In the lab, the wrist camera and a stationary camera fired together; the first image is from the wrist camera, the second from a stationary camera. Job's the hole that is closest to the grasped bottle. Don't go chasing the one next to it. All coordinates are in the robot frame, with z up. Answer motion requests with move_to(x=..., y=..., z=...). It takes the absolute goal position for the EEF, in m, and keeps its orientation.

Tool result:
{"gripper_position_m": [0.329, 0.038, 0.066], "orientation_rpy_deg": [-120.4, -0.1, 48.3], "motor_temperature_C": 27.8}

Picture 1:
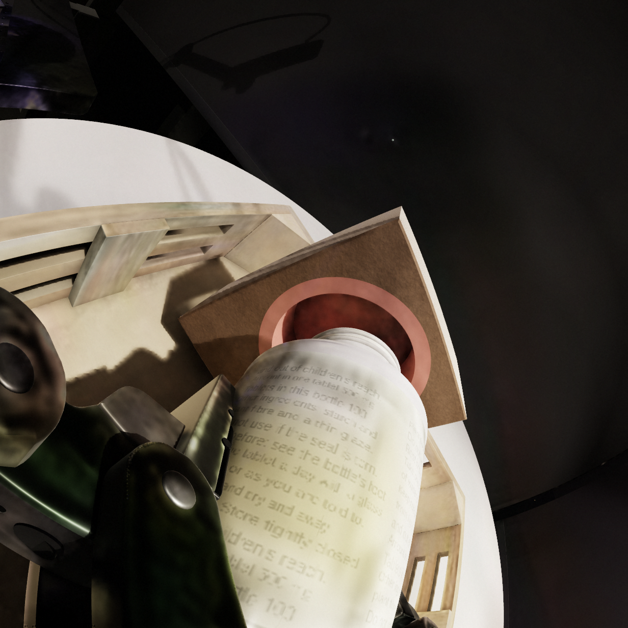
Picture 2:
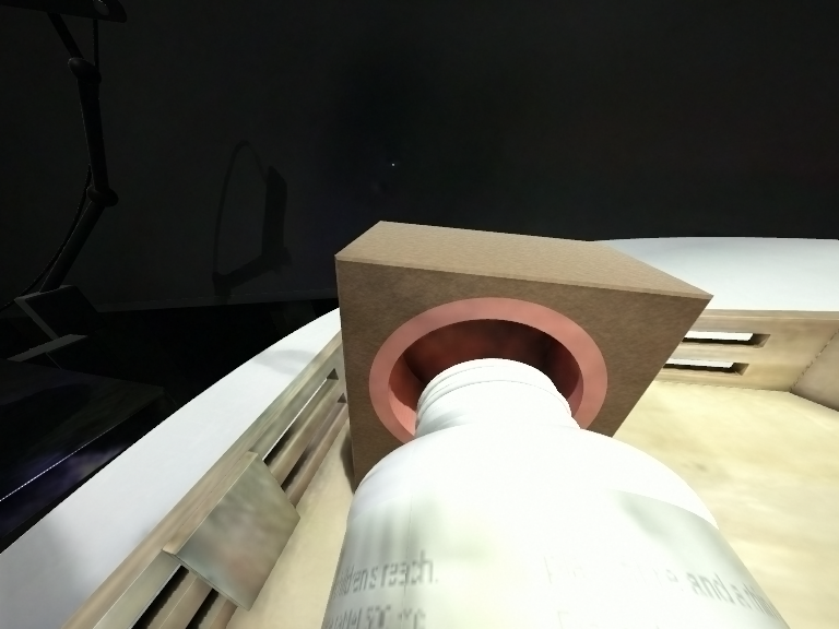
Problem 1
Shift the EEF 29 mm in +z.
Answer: move_to(x=0.329, y=0.038, z=0.095)
